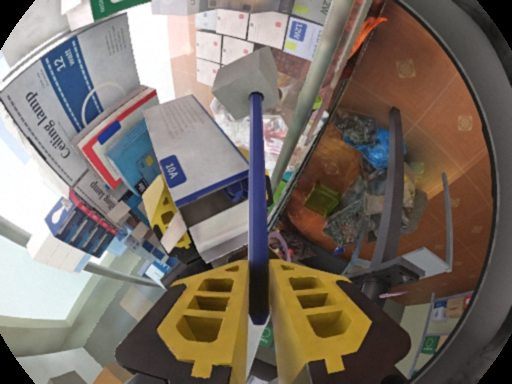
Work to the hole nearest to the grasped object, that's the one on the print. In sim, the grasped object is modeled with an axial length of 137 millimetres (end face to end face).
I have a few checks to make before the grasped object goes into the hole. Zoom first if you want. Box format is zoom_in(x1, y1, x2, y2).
zoom_in(200, 40, 300, 140)
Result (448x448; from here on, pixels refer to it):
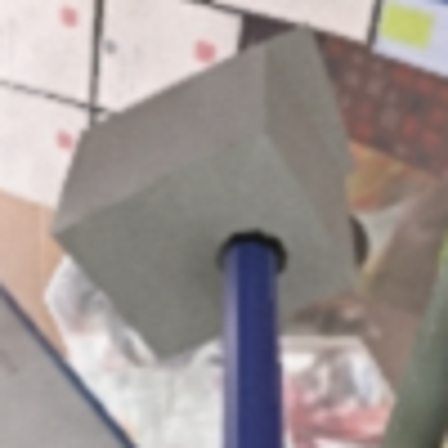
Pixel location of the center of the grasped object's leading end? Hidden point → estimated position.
(250, 260)
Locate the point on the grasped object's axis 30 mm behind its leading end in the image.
(252, 407)
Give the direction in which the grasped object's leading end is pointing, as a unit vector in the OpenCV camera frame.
[-0.01, -0.94, 0.35]
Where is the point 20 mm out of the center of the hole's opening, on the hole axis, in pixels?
(250, 339)
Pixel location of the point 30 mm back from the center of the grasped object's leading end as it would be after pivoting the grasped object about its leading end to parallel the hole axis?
(248, 390)
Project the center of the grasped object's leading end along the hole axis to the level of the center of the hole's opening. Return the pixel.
(250, 257)
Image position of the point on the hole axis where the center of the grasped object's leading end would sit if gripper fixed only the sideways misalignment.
(251, 261)
